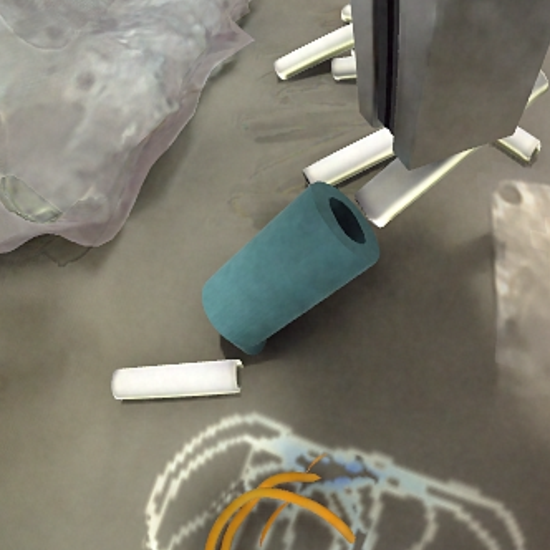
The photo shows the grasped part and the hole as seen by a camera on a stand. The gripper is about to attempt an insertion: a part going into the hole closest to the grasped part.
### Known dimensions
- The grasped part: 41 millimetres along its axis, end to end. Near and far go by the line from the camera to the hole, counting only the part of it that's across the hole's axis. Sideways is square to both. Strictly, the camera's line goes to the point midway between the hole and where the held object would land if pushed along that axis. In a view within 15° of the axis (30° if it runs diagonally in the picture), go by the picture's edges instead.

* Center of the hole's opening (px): (347, 220)
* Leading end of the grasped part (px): (366, 211)
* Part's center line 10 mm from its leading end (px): (408, 177)
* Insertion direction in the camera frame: [-0.58, 0.47, 0.67]
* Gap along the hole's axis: 3.5 mm
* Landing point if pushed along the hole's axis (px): (352, 222)
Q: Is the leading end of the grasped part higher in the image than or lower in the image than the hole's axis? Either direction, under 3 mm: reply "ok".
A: ok
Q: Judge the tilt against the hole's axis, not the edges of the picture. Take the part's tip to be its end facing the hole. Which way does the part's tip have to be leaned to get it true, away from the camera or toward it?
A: Away
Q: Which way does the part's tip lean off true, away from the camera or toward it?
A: Toward
